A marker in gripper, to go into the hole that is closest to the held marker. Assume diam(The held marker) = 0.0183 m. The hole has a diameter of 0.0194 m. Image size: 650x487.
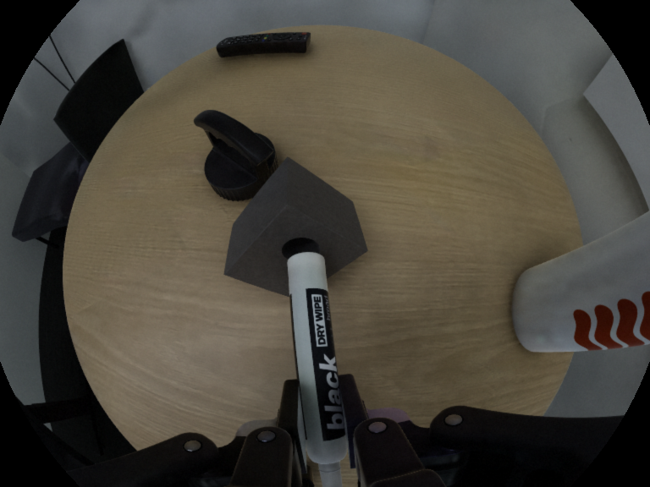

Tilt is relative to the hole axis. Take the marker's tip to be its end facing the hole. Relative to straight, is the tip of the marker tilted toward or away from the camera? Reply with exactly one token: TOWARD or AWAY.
TOWARD
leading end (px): (305, 260)
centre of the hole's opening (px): (300, 250)
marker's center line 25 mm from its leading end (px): (310, 310)
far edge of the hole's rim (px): (301, 261)
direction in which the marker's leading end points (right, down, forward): [-0.11, -0.85, 0.52]
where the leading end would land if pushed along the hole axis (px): (305, 249)
